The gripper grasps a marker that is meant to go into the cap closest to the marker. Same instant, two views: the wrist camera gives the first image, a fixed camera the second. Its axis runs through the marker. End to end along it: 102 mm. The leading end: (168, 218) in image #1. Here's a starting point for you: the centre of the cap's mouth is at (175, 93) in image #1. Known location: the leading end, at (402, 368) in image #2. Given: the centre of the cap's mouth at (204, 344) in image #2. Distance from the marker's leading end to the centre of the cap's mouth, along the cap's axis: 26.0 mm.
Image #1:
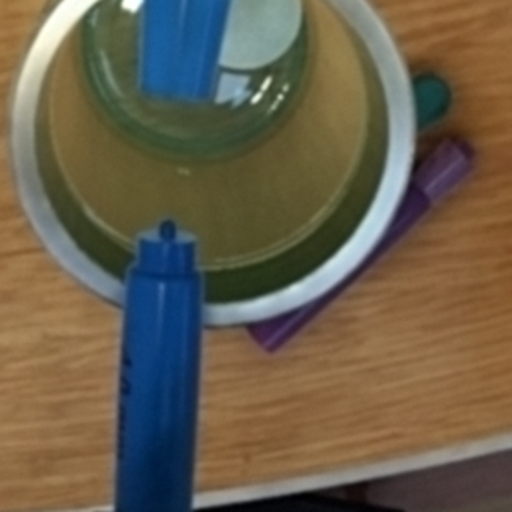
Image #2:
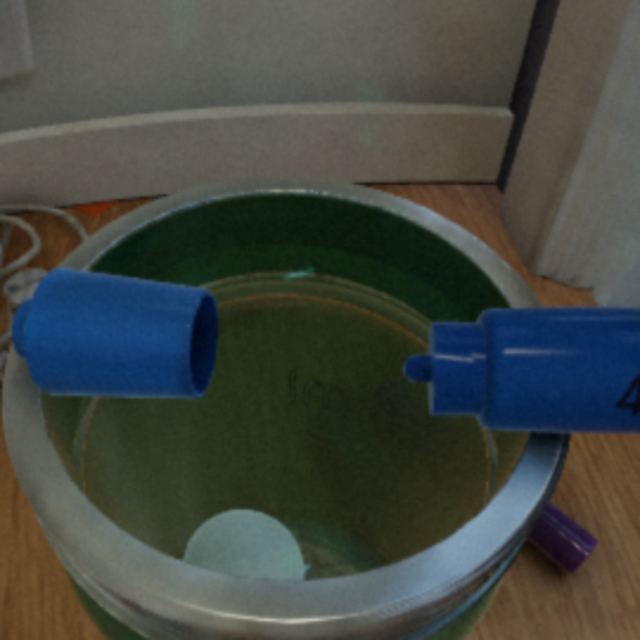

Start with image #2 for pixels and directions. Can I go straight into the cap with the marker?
No. Swing the marker's back end 5° toward the bottom of the picture, pivoting on its leading end. Move the marker 0.7 mm toward the top of the picture and 3.4 mm toward the viewer. Then slide it straight in.

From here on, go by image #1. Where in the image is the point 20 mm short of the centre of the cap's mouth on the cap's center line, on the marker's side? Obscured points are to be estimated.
(163, 193)

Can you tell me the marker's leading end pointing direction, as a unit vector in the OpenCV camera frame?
[0.06, -0.99, -0.12]

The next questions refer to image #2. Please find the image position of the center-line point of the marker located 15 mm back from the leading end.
(514, 369)

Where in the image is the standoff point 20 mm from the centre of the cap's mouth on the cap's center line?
(357, 358)

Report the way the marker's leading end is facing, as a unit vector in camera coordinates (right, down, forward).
[-1.00, -0.01, 0.08]

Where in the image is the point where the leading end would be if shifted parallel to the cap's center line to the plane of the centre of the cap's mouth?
(210, 350)

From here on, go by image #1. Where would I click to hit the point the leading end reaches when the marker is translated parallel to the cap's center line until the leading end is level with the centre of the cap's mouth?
(183, 92)

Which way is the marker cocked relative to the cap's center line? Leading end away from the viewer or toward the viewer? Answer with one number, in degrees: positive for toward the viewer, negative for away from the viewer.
-4

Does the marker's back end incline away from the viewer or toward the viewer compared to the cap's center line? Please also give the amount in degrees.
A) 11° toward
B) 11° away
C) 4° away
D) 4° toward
D
